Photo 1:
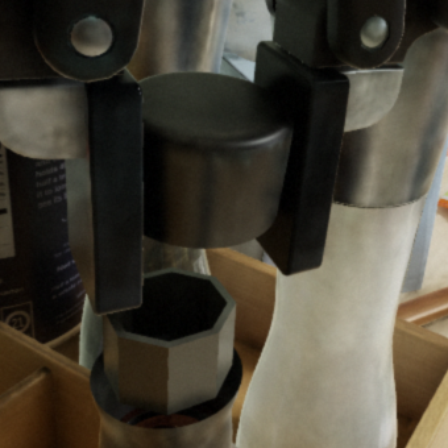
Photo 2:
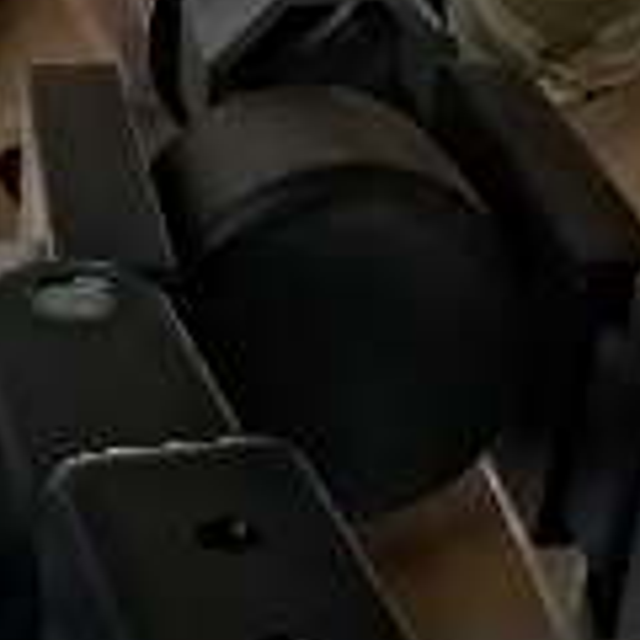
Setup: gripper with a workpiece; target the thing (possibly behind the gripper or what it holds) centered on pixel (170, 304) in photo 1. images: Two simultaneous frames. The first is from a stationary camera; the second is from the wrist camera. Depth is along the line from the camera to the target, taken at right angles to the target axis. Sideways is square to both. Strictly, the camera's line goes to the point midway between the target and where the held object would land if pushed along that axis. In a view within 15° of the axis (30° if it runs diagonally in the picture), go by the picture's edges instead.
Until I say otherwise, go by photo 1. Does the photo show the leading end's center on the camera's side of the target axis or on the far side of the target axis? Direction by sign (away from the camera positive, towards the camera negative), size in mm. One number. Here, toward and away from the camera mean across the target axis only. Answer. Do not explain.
6

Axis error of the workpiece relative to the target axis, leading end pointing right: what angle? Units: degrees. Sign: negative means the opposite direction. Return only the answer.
-2

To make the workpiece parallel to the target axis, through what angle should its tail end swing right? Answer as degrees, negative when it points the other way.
-2

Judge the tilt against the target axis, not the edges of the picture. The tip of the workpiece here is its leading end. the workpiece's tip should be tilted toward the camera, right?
yes

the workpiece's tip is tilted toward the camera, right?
no
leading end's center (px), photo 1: (199, 201)
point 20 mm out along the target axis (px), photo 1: (172, 201)
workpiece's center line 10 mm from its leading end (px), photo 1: (204, 149)
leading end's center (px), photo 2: (292, 255)
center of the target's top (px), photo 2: (333, 105)
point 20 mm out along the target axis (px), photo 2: (392, 219)
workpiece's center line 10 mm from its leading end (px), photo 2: (319, 310)
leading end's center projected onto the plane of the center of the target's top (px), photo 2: (252, 158)
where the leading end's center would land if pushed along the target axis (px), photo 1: (196, 281)
